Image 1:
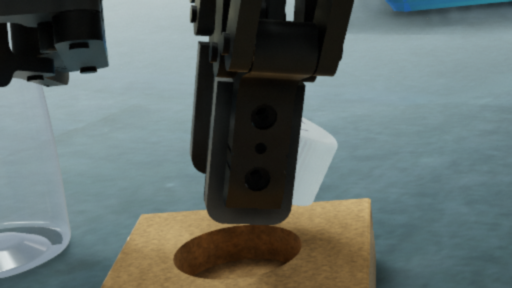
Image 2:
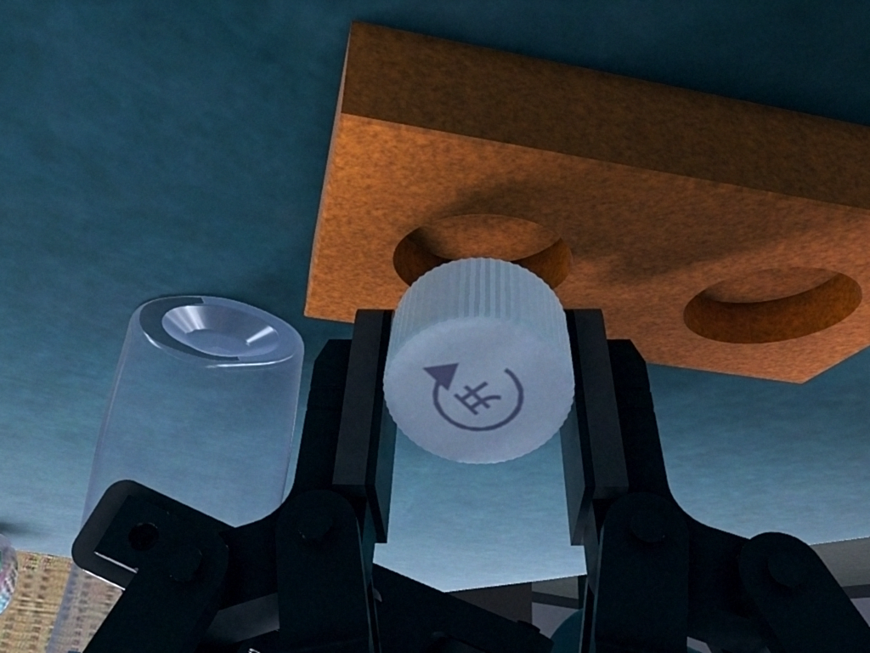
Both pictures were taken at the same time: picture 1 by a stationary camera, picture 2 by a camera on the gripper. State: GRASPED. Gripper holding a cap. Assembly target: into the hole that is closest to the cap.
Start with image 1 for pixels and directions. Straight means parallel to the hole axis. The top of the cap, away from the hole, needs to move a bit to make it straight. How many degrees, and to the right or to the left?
31° to the left
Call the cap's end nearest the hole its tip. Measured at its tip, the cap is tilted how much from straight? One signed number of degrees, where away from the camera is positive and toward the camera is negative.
-4°
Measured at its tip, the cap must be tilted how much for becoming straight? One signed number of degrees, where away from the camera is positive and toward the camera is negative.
+4°
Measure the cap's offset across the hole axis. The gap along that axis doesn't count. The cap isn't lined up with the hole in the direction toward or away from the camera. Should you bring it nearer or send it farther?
Nearer
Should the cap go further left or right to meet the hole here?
left
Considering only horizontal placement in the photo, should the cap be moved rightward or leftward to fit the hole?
It should be moved leftward.
